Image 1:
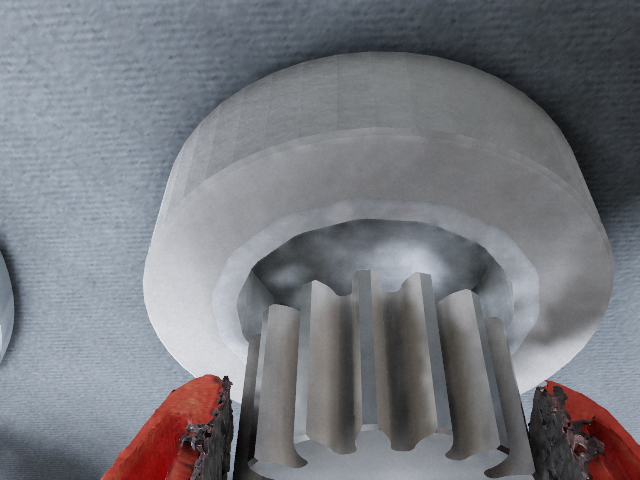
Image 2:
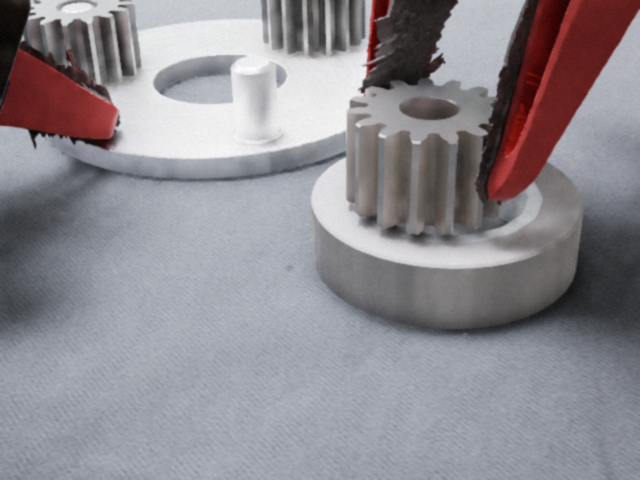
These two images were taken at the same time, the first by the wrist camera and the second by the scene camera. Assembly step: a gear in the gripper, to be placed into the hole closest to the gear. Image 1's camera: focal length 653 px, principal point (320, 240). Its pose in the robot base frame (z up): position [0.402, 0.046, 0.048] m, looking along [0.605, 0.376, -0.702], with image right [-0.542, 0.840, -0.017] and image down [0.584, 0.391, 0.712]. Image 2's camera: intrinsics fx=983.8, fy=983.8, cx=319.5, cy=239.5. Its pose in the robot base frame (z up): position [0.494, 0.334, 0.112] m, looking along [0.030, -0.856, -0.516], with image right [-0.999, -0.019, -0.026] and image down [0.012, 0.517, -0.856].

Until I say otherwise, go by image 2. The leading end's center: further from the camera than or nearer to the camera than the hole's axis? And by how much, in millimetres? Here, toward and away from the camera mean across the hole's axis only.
nearer, 5.2 mm
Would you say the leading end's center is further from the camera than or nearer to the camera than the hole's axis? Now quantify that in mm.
nearer, 5.2 mm
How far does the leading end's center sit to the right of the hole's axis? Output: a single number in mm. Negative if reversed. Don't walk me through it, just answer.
-5.4
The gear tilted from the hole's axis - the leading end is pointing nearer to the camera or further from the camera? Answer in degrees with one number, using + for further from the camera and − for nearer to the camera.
-1
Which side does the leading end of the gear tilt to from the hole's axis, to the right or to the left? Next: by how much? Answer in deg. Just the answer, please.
left, 1°
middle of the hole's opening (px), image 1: (374, 318)
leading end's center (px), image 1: (376, 354)
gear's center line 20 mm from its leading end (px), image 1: (382, 468)
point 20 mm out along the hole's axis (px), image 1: (380, 432)
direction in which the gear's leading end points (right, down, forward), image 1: [0.02, -0.70, 0.72]
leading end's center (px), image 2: (425, 196)
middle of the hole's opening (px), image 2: (445, 194)
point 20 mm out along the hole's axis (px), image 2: (448, 126)
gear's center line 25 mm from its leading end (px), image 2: (429, 110)
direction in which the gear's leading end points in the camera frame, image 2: [0.01, 0.86, 0.51]
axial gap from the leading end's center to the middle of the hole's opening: 1.8 mm
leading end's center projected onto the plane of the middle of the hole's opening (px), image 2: (425, 202)
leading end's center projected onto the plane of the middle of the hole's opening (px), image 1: (375, 345)
